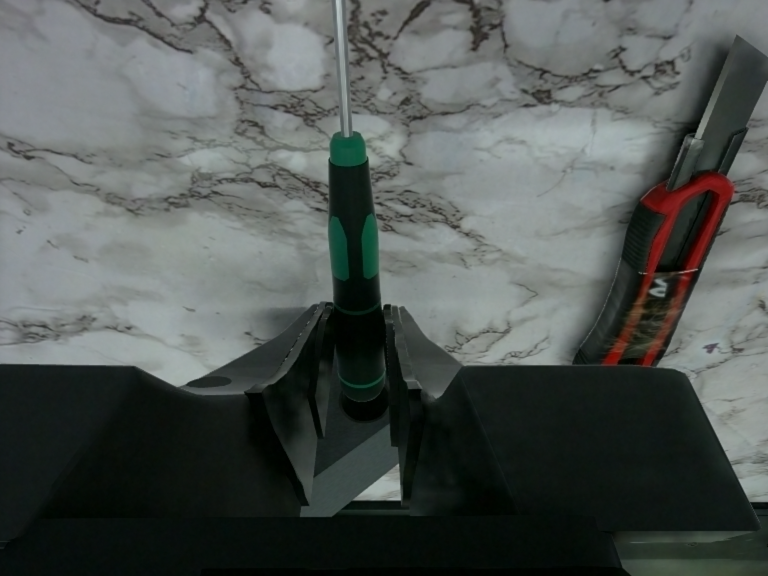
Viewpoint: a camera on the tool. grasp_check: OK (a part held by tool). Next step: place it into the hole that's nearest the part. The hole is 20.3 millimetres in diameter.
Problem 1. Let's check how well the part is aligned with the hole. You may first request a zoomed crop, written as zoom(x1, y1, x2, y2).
zoom(280, 260, 460, 440)
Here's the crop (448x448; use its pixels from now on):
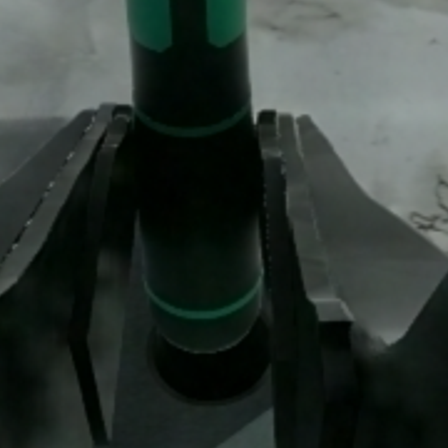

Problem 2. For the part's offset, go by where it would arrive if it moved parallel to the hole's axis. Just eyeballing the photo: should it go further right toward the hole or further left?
It should go further right.

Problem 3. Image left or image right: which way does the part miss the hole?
Image left
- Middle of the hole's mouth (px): (212, 347)
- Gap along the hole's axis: 6.5 mm
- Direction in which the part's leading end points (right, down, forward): [0.01, 0.77, 0.64]
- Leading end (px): (205, 314)

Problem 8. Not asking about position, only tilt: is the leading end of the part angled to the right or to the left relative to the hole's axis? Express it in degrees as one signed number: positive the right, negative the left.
-0.4
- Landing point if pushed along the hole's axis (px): (207, 337)
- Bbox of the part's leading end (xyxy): [155, 274, 256, 357]

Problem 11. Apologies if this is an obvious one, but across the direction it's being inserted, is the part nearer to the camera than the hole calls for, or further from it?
further

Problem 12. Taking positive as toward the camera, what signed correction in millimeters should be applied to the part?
+2.0 mm

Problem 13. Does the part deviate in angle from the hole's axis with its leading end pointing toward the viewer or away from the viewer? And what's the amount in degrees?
Toward, 0.7 degrees
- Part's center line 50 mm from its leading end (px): (191, 84)
